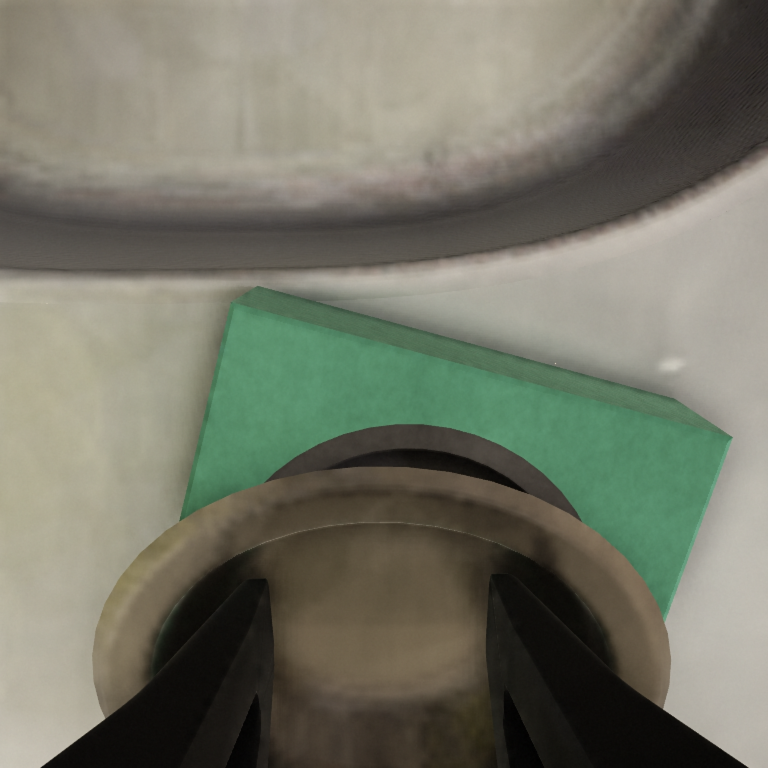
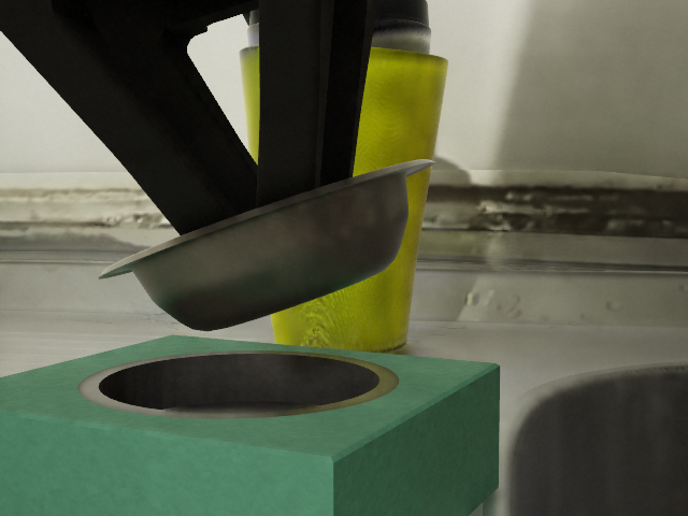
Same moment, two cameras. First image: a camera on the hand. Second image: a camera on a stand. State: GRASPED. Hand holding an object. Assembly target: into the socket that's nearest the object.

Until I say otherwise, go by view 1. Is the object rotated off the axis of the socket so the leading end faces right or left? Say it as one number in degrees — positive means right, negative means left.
+0.6
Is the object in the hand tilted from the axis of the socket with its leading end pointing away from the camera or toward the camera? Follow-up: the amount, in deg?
Toward, 19.4°
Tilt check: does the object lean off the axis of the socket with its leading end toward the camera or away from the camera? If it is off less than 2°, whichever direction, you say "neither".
Toward
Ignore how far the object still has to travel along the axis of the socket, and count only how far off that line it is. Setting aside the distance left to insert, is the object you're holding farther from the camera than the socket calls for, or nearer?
Nearer
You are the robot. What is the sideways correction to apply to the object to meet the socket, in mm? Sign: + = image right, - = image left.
+3.7 mm
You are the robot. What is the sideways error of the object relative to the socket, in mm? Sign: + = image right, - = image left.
-3.7 mm
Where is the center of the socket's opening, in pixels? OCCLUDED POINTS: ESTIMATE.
[407, 614]
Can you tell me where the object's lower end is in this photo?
[382, 595]
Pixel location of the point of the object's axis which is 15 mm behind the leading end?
[381, 683]
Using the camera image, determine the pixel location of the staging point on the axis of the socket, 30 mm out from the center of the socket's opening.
[413, 727]
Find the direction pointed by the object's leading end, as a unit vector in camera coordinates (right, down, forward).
[0.00, -0.52, 0.86]
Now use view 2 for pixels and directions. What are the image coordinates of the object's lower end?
[297, 301]
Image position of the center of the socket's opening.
[241, 379]
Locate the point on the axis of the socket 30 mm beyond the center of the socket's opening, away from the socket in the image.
[239, 227]
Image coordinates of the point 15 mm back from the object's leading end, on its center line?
[272, 229]
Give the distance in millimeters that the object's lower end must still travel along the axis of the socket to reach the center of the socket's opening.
15.2 mm
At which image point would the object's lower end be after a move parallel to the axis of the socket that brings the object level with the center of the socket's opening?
[297, 377]
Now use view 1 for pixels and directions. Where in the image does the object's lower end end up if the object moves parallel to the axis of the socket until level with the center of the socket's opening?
[382, 551]
